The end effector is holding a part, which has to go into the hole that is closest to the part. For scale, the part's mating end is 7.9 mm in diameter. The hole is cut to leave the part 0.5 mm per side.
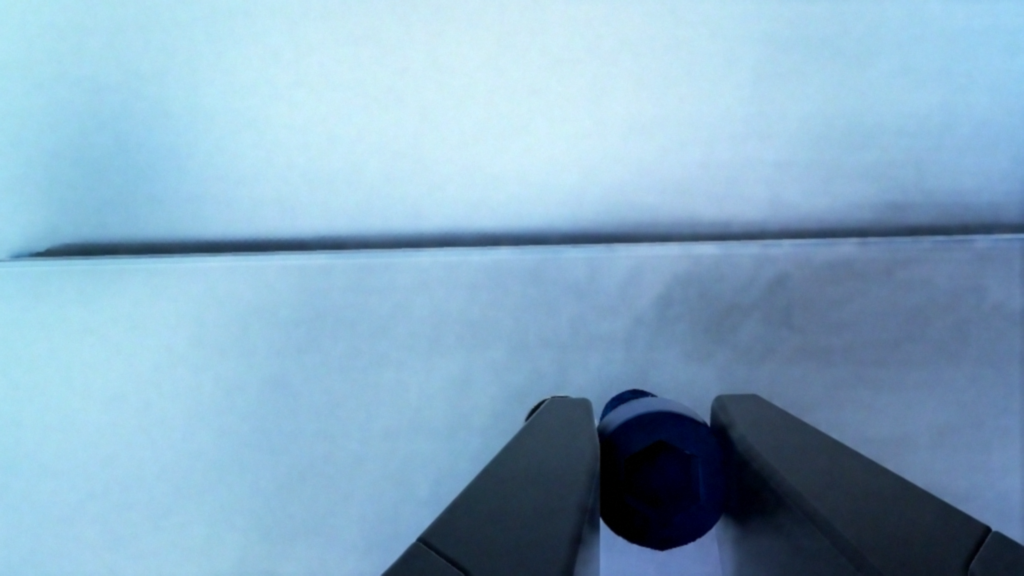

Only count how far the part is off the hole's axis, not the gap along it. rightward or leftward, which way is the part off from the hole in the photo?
rightward

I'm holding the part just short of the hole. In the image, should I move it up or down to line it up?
down

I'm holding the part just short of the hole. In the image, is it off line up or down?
up
